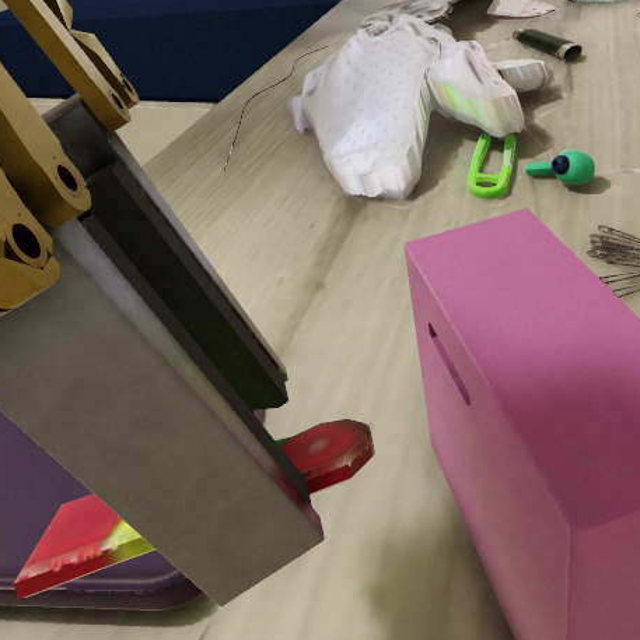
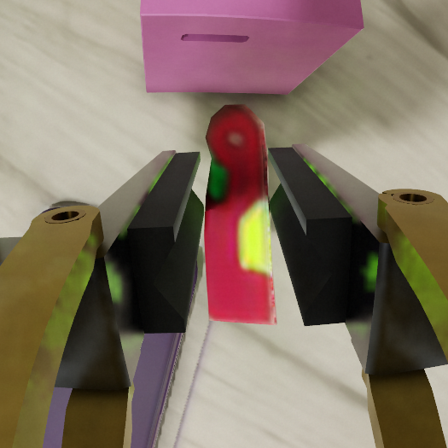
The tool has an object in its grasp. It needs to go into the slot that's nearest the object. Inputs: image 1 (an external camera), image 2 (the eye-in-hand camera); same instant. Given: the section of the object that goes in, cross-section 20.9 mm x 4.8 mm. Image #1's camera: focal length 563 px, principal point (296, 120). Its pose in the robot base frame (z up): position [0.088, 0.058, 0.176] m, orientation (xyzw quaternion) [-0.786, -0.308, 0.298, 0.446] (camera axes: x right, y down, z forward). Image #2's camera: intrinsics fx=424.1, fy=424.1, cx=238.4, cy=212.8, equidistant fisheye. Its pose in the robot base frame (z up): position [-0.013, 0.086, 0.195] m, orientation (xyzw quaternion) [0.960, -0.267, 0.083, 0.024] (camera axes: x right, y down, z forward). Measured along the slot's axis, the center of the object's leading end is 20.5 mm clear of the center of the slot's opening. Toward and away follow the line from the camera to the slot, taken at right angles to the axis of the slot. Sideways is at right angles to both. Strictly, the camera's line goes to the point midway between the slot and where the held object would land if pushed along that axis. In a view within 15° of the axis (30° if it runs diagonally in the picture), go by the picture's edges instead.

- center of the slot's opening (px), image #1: (447, 362)
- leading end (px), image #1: (373, 437)
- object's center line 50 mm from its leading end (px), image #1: (143, 514)
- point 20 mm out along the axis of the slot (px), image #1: (362, 388)
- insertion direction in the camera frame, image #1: [0.96, -0.25, 0.09]
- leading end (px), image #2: (234, 104)
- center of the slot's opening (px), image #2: (215, 38)
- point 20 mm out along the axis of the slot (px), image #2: (216, 97)
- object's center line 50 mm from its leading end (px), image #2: (240, 258)
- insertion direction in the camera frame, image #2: [-0.03, -1.00, -0.01]
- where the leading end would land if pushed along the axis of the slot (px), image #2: (232, 46)
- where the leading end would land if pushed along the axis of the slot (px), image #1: (463, 408)
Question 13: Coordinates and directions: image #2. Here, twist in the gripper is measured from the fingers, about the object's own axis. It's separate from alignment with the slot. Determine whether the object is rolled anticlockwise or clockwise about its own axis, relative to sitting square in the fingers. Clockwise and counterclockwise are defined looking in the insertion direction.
anticlockwise
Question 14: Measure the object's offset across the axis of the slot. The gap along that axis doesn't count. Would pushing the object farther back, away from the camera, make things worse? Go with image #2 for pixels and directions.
Yes
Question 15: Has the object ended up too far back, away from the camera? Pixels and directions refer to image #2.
Yes
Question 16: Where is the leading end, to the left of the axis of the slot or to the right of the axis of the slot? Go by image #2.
right
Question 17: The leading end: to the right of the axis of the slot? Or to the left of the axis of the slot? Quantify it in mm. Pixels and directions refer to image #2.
right, 5.6 mm
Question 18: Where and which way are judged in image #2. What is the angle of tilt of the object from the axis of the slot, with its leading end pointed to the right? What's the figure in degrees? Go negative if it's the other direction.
-1
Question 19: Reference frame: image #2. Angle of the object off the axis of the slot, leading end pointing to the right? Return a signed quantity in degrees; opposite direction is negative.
-1
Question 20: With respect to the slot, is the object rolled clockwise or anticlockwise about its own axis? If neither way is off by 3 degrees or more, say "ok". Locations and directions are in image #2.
anticlockwise
